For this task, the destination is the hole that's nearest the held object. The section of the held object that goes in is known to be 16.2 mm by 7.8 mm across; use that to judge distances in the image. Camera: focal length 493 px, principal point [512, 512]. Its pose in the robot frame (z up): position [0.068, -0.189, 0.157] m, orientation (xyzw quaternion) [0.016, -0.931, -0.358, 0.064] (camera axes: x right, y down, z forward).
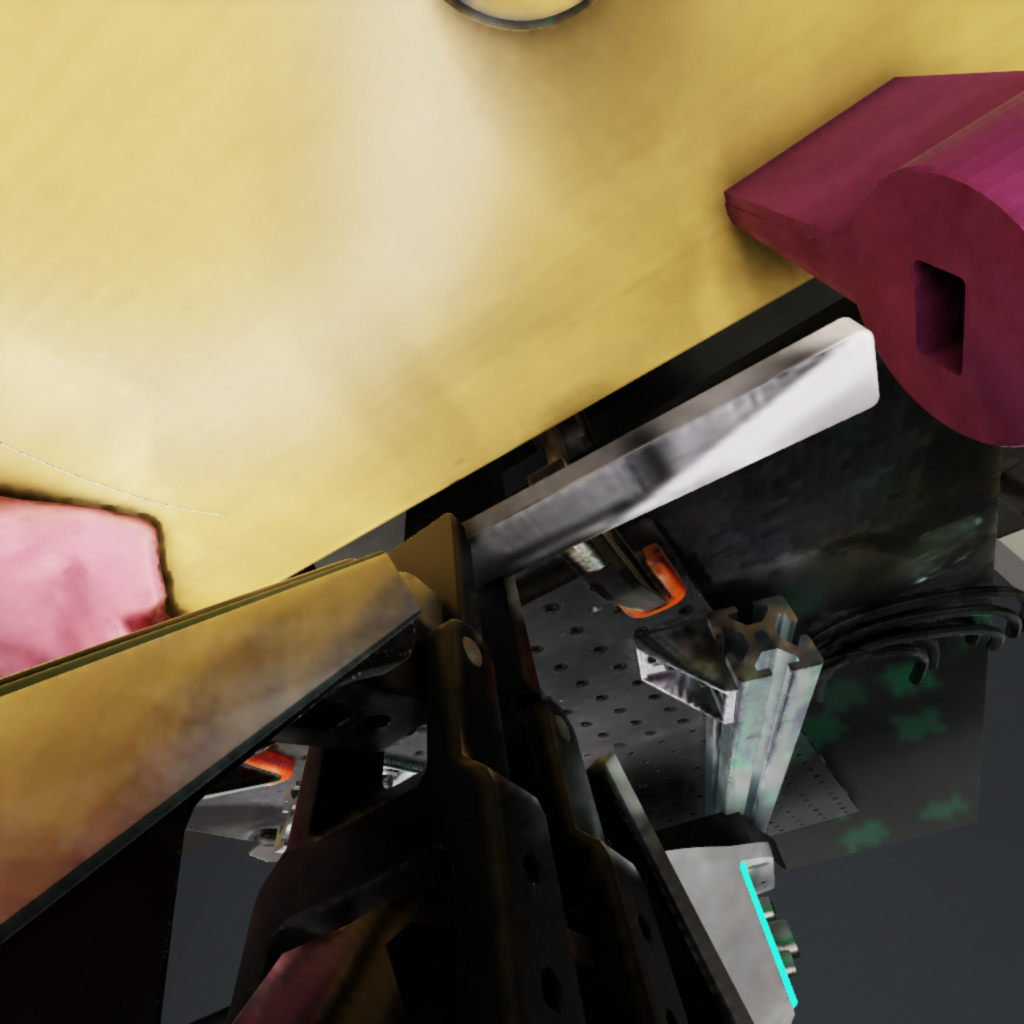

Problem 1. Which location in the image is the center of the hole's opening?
[938, 319]

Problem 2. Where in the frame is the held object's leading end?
[869, 356]

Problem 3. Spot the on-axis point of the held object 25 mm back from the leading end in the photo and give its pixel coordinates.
[729, 426]

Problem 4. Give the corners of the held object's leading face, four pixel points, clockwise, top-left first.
[848, 311], [874, 327], [888, 399], [864, 380]

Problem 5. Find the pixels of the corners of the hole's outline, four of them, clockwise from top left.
[913, 257], [965, 279], [961, 378], [916, 350]

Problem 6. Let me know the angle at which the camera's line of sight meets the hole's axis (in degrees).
64

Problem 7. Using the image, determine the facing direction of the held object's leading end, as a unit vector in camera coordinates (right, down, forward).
[0.83, -0.43, -0.35]

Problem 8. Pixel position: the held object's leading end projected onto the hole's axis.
[873, 353]

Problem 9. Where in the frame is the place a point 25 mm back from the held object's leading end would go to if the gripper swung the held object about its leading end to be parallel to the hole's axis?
[731, 427]

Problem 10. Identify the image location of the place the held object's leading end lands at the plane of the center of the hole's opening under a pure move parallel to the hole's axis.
[931, 323]

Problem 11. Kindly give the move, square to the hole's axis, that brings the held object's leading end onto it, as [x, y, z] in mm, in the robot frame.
[0.9, -1.2, 1.5]

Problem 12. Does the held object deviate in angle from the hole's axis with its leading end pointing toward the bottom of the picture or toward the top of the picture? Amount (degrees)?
1 degree down

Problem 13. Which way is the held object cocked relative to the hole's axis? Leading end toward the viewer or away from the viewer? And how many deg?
3 degrees toward

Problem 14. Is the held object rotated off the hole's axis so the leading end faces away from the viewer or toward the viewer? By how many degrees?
3 degrees toward

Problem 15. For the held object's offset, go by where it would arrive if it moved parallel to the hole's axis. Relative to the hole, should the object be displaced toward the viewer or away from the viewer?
Toward the viewer

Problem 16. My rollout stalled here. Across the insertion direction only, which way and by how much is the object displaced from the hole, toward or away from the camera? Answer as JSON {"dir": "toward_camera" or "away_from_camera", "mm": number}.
{"dir": "away_from_camera", "mm": 2}

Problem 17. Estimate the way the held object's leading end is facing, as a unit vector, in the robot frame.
[-0.78, -0.62, 0.06]

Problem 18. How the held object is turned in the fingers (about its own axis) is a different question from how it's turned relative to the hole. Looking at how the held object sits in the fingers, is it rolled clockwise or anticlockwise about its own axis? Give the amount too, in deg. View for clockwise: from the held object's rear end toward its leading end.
2 degrees clockwise

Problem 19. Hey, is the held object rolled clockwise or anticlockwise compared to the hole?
Anticlockwise

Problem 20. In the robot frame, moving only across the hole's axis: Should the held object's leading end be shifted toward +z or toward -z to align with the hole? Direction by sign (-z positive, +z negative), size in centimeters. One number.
-0.2

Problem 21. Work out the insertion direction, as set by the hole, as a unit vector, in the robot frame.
[-0.80, -0.60, 0.00]
